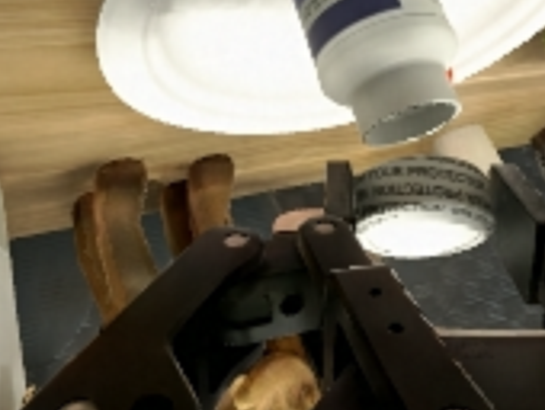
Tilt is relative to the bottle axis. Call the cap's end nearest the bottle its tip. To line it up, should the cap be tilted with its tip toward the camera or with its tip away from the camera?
Tilt it 14° with its tip toward the camera.

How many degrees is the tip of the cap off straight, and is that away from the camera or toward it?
14°, away from the camera

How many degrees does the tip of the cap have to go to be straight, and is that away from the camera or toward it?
14°, toward the camera

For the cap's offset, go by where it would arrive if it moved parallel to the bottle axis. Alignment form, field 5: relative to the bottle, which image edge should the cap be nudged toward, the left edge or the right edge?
Right edge

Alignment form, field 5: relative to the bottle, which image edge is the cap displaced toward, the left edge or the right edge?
Left edge

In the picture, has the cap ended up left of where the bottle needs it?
Yes

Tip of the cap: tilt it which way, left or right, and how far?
12° to the left

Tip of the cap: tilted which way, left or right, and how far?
12° to the right

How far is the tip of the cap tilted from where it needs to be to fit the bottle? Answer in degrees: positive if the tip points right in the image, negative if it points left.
+12°
